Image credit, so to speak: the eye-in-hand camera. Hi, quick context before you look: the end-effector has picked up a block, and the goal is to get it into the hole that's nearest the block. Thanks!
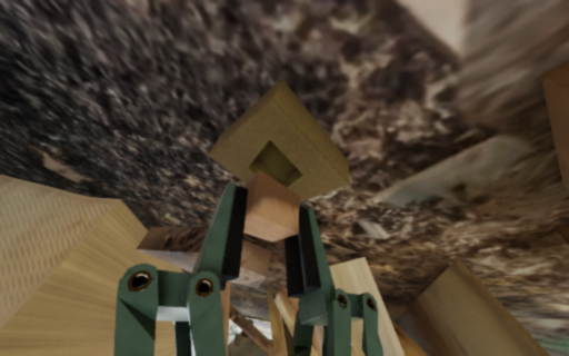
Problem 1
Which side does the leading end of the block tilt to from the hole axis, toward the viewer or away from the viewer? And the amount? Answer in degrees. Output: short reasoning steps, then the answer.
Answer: If it were straight, the block would be seen about 55° from end-on
It's seen about 63° from end-on
Its back end leans 63 - 55 = 8° away from the viewer, so its leading end points toward the viewer
Final answer: Toward, 8 degrees

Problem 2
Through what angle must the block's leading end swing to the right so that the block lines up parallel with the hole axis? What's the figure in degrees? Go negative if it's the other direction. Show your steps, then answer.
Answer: Leading end at [269, 193]
20 mm back along its center line: [265, 221]
If it were straight, that would be at [262, 218]
The difference has a component of 3.8 px to the right
At about 1.58 px/mm, that's 3.8 / 1.58 = 2.4 mm
Its back end leans asin(2.4 / 20) = 7° that way, so its leading end points to the left
Final answer: 7

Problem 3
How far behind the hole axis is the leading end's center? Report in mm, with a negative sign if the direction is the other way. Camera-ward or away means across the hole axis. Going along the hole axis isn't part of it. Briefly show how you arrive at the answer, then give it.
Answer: Leading end at [269, 193], hole at [275, 170]
Gap along the axis ≈ 29.2 mm
Pushed straight in, it lands at [277, 164]
Its miss has a component of 6.1 px toward the viewer
Scale that way ≈ 0.85 px/mm
Offset = 6.1 / 0.85 = 7.2 mm
Final answer: -7.2
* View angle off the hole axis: 48 degrees
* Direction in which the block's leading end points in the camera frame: [0.09, -0.84, 0.53]
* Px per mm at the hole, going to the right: 1.2
